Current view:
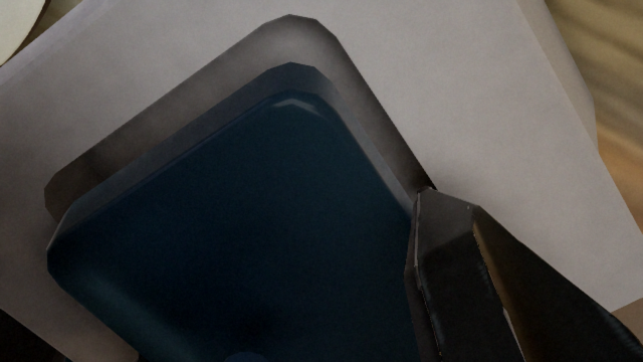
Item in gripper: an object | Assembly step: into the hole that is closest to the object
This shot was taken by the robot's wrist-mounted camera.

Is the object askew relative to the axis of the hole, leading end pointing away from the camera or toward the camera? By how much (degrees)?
away, 1.5°
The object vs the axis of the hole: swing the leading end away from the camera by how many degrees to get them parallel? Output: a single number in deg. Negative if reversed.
-1.5
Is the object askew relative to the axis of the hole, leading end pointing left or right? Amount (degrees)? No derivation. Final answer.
left, 0.4°
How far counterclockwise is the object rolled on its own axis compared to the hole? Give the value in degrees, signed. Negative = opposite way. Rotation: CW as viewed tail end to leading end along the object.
-0.9
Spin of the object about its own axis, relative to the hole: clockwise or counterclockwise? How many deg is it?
clockwise, 0.9°
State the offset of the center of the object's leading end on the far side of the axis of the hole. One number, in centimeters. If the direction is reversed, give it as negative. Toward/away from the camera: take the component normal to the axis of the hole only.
0.2
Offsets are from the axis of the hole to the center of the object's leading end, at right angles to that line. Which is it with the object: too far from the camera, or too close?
Too far from the camera, 2 mm.
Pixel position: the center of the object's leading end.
(293, 272)
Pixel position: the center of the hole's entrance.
(293, 250)
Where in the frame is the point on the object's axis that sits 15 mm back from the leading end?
(294, 340)
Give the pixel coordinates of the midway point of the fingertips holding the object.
(286, 281)
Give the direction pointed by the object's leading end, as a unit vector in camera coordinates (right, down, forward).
[-0.05, -0.51, 0.86]
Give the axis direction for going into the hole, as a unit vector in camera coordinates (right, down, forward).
[-0.04, -0.54, 0.84]
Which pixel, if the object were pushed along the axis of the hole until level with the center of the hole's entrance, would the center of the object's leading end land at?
(293, 262)
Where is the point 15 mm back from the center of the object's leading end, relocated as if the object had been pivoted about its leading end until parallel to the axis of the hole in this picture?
(293, 342)
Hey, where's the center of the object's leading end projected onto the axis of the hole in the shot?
(293, 261)
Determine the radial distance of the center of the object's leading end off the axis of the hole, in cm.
0.2 cm
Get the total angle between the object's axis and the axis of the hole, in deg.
1.5°
